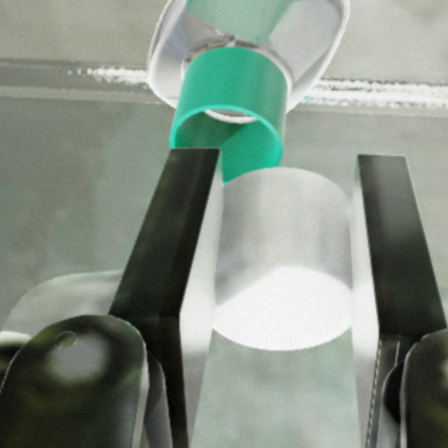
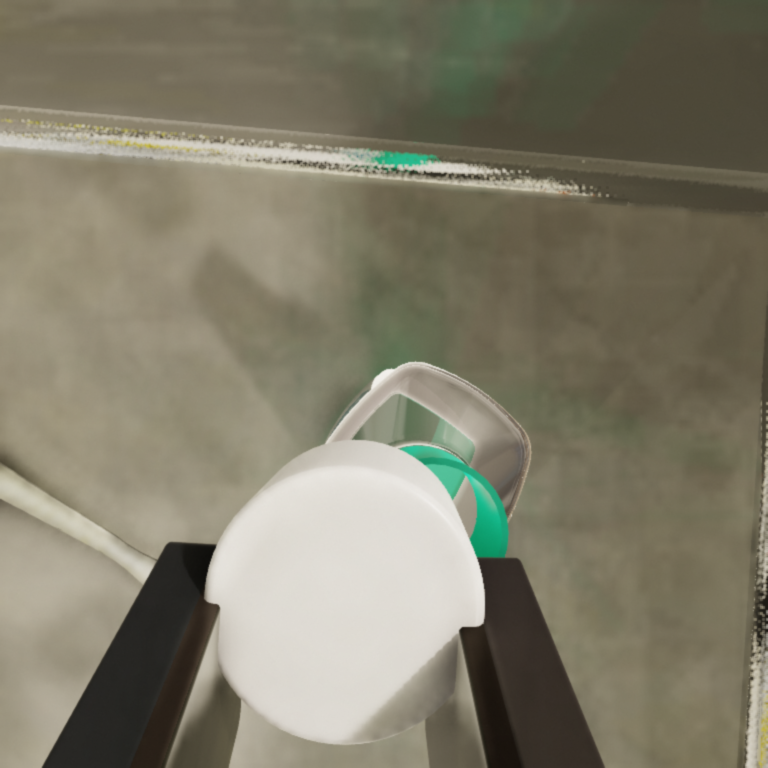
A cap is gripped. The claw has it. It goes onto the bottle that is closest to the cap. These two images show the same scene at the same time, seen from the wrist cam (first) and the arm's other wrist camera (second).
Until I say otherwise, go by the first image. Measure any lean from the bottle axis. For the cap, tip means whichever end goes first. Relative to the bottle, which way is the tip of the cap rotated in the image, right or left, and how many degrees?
Left, 4 degrees
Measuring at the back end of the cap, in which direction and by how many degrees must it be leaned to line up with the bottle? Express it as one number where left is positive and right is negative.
+4°
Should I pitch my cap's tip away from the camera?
No.
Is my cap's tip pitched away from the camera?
Yes.
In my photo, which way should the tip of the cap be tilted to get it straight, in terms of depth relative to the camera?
Toward the camera
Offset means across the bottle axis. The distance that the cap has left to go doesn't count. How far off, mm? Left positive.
-10 mm
